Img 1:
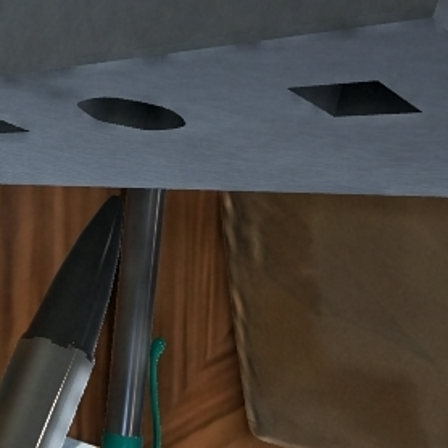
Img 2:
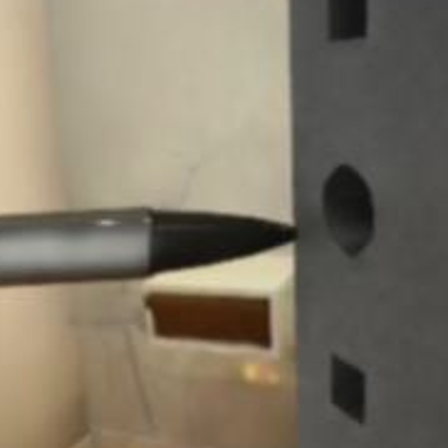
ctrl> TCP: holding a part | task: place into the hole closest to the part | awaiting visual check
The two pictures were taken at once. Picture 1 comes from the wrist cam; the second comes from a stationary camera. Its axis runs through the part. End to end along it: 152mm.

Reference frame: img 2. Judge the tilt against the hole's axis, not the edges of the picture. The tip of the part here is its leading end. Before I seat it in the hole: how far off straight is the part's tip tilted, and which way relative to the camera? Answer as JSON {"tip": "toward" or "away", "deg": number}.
{"tip": "toward", "deg": 13}
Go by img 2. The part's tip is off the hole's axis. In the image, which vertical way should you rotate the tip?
Up
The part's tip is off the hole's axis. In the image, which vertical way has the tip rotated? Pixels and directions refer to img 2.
Down
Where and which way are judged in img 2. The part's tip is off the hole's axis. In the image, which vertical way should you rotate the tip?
Up
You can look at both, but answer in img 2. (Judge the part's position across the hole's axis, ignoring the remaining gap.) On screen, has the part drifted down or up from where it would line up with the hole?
Down
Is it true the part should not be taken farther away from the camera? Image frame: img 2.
No
